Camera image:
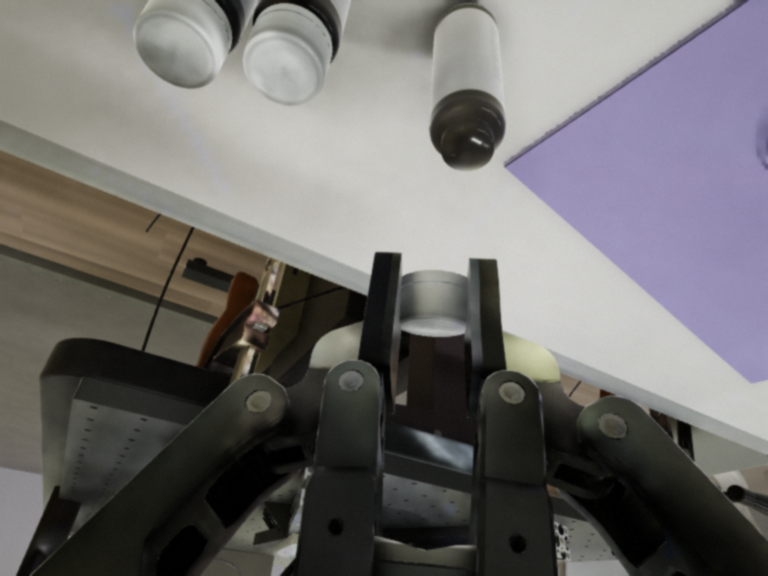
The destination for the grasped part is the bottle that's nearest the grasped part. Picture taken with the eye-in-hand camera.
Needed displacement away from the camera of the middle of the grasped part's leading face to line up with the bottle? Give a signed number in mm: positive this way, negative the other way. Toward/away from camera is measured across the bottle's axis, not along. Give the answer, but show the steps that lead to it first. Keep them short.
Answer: Leading end at [435, 283], bottle at [467, 151]
Gap along the axis ≈ 39.5 mm
Pushed straight on, it lands at [438, 186]
Its miss has a component of 33.9 px further from the camera
Scale that way ≈ 2.38 px/mm
Offset = 33.9 / 2.38 = 14.2 mm
Answer: -14.2
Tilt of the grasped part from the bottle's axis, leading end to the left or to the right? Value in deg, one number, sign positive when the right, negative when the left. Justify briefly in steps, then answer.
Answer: Leading end at [435, 283]
10 mm back along its center line: [434, 316]
If it were straight, that would be at [434, 312]
The difference has a component of 0.7 px to the left
At about 3.59 px/mm, that's 0.7 / 3.59 = 0.2 mm
Its rear end leans asin(0.2 / 10) = 1° that way, so its leading end points to the right
Answer: 1
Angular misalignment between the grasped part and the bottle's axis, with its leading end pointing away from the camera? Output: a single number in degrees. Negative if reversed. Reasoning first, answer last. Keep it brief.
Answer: If it were straight, the grasped part would be seen about 55° from end-on
It's seen about 70° from end-on
Its rear end leans 70 - 55 = 15° further from the camera, so its leading end points nearer to the camera
Answer: -15
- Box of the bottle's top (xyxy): [441, 129, 494, 171]
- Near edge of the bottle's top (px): [468, 129]
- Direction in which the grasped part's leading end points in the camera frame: [0.08, -0.94, 0.33]
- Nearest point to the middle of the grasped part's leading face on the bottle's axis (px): [469, 252]
